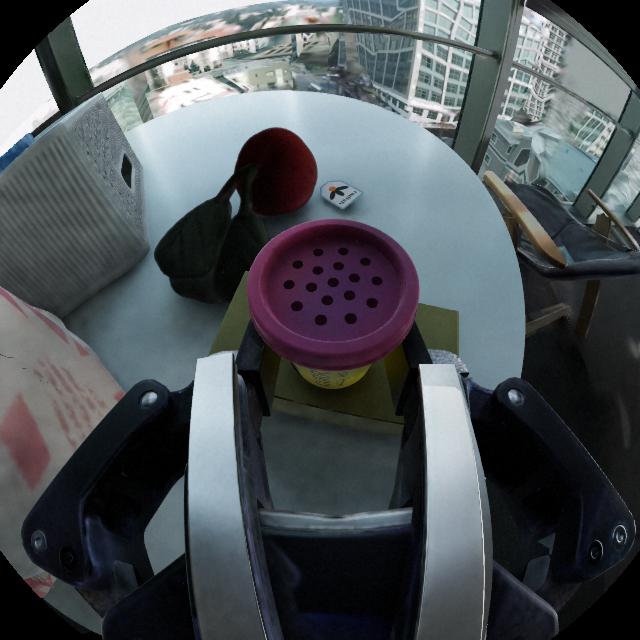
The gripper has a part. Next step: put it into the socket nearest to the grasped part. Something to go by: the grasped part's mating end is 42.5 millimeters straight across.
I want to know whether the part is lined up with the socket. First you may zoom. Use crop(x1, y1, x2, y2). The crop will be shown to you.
crop(230, 210, 460, 440)
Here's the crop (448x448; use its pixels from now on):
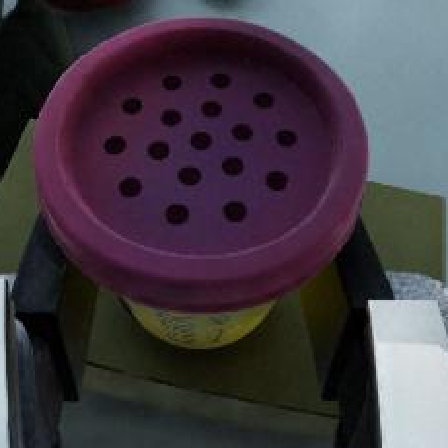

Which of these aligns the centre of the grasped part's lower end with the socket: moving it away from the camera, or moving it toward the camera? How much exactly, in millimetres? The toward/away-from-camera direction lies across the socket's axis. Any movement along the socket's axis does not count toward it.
away, 5 mm

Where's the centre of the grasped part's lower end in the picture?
(200, 273)

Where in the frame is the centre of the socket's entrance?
(198, 255)

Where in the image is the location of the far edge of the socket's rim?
(199, 177)

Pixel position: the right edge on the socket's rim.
(288, 256)

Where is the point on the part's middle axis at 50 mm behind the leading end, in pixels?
(201, 144)

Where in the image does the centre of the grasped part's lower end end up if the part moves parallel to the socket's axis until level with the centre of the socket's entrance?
(200, 274)

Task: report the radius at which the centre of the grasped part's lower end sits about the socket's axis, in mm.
5 mm
